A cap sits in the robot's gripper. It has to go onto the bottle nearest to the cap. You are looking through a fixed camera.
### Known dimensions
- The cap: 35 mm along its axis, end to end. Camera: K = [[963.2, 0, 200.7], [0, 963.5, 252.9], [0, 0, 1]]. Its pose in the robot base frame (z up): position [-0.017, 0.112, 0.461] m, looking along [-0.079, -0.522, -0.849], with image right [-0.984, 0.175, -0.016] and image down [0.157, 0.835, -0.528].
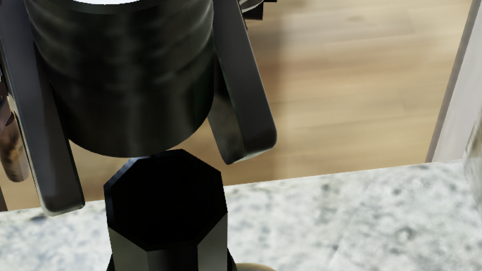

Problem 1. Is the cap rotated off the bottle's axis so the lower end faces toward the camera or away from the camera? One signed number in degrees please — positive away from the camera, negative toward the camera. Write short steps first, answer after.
If it were straight, the cap would be seen about 42° from end-on
It's seen about 41° from end-on
Its top leans 42 - 41 = 1° toward the camera, so its lower end points away from the camera
Answer: +1
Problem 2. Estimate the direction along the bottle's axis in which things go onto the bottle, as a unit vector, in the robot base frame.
[0.00, 0.00, -1.00]
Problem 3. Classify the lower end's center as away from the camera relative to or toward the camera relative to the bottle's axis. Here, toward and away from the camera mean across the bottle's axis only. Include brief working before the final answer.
Lower end at (130, 91), bottle at (164, 198)
Gap along the axis ≈ 21.1 mm
Pushed straight on, it lands at (138, 160)
Its miss has a component of 39.8 px away from the camera
Scale that way ≈ 4.03 px/mm
Offset = 39.8 / 4.03 = 9.9 mm
Answer: away
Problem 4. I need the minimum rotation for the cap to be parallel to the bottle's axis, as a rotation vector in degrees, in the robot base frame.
[0, 0, 0]
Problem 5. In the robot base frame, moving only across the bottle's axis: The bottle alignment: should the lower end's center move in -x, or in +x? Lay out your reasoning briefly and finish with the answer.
Move right ≈ 4.4 mm, along [-1.00, 0.07, 0.00]
Move away from the camera ≈ -9.9 mm, along [-0.07, -1.00, 0.00]
x: 4.4 × -1.0 + -9.9 × -0.07 = -3.7 mm
Answer: -x
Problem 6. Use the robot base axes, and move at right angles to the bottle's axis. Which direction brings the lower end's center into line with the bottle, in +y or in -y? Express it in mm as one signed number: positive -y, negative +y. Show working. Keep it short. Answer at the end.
Move right ≈ 4.4 mm, along [-1.00, 0.07, 0.00]
Move away from the camera ≈ -9.9 mm, along [-0.07, -1.00, 0.00]
y: 4.4 × 0.07 + -9.9 × -1.0 = 10.2 mm
Answer: -10.2
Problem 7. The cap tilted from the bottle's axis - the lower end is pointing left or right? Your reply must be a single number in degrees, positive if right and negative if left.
0
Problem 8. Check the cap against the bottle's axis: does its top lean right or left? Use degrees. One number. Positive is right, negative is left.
0
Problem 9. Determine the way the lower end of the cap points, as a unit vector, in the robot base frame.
[0.00, -0.01, -1.00]
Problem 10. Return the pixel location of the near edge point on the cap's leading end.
(136, 157)
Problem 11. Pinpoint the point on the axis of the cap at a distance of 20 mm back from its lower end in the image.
(121, 11)
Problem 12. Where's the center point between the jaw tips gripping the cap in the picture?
(159, 181)
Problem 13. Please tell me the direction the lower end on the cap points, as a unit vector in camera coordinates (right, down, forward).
[0.02, 0.52, 0.85]
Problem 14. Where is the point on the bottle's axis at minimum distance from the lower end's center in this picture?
(158, 130)
